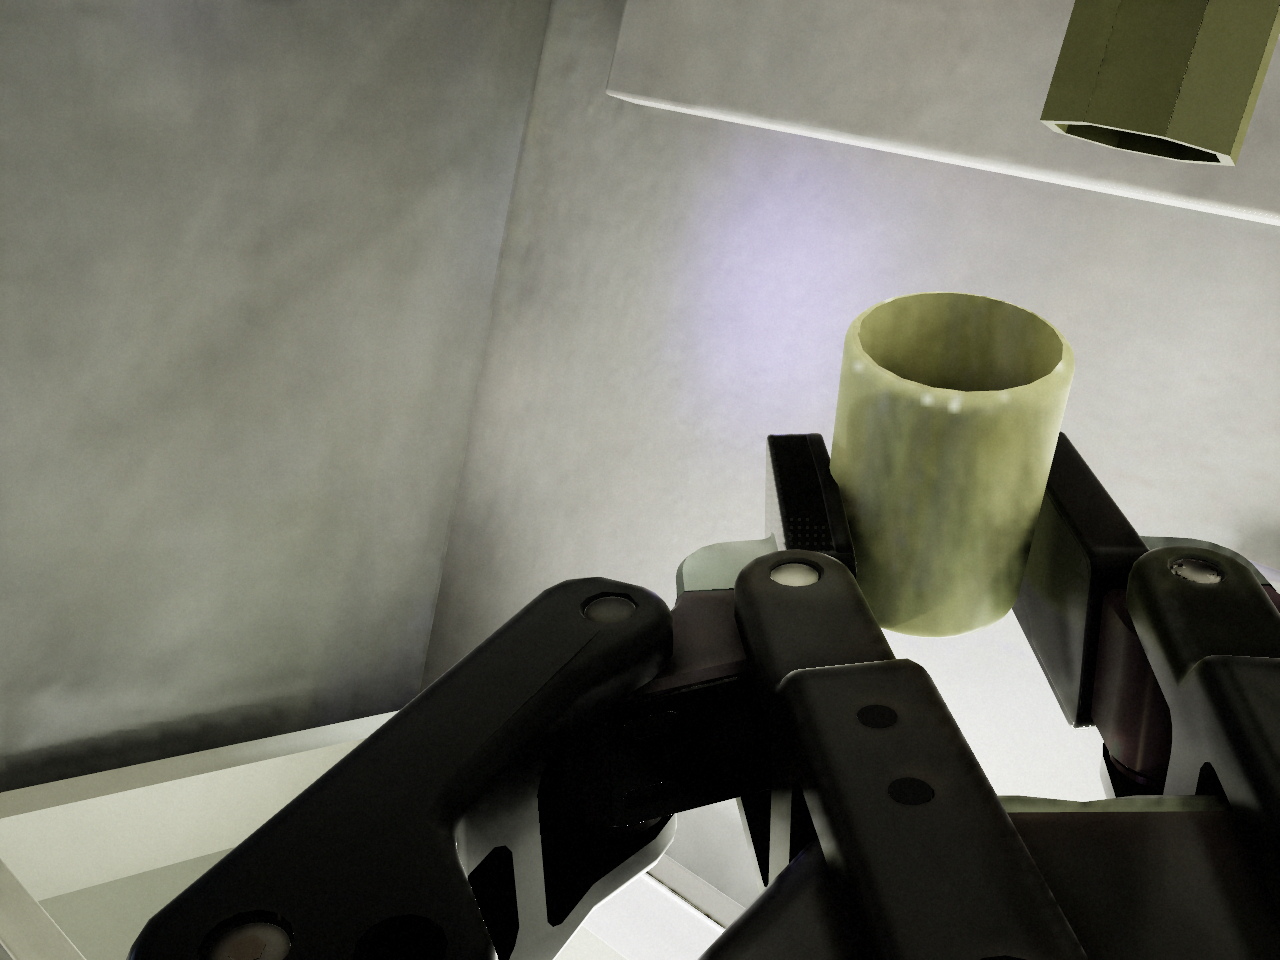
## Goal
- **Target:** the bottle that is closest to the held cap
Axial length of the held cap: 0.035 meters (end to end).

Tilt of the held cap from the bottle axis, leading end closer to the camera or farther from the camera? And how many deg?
closer, 26.1°
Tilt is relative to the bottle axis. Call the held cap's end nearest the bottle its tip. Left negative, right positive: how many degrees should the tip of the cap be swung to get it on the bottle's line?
5.9°
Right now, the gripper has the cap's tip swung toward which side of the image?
Left
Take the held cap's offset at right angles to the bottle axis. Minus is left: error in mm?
-12 mm
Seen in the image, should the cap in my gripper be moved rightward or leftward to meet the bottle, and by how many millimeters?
Rightward, 12 mm
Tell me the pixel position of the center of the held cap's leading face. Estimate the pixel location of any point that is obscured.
(959, 338)
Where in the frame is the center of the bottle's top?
(1136, 143)
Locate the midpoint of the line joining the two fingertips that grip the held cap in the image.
(906, 500)
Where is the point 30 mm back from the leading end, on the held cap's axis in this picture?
(928, 550)
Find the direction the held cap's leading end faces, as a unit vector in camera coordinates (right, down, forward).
[-0.02, -0.81, -0.59]
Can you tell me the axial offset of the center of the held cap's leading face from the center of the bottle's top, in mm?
24 mm
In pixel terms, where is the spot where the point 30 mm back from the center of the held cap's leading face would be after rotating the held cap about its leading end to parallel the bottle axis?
(885, 591)
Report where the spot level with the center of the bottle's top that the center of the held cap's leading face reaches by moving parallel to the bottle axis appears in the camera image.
(1024, 115)
